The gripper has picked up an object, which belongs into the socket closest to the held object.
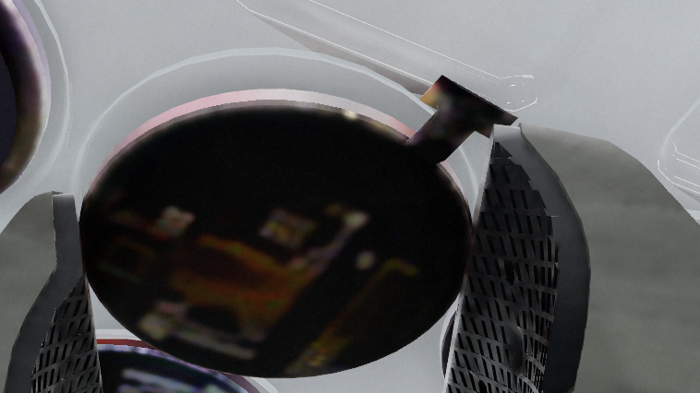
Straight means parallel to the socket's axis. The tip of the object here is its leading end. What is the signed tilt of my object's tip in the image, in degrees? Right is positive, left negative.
-3°

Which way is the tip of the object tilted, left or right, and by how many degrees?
Left, 3 degrees

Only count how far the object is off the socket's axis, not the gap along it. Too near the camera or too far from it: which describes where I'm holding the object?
Too far from it.

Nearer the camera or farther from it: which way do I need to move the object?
Nearer the camera.
